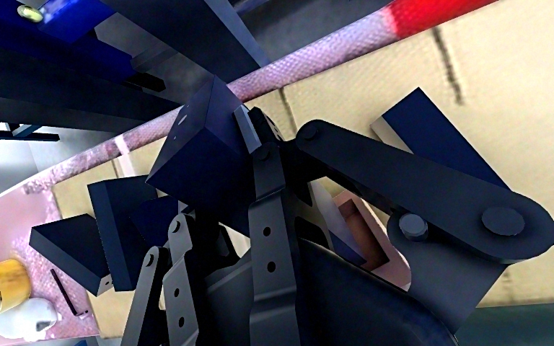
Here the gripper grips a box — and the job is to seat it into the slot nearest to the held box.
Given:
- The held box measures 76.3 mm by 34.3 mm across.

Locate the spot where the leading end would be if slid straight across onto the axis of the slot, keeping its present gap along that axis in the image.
[341, 228]

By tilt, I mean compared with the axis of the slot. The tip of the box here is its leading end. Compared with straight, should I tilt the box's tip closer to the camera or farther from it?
Closer to the camera.

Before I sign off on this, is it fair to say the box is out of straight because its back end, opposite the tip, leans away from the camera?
No

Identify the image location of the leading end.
[330, 232]

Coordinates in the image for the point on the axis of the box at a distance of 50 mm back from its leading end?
[300, 207]

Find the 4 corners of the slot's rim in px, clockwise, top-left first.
[321, 218], [351, 198], [390, 261], [343, 286]

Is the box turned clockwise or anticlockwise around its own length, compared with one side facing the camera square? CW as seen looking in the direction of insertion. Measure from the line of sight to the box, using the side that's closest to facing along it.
Clockwise

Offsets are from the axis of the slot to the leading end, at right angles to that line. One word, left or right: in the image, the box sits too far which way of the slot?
left

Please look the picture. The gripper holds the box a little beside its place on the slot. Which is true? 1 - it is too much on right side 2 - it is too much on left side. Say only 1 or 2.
2

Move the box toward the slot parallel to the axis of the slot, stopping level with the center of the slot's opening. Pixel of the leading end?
[336, 238]

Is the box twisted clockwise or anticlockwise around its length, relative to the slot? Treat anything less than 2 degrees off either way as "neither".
neither

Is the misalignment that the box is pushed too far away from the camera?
Yes

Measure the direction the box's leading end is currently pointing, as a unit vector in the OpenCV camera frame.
[0.61, 0.55, 0.57]

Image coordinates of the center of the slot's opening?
[348, 234]

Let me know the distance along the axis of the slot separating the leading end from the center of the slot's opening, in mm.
10.4 mm
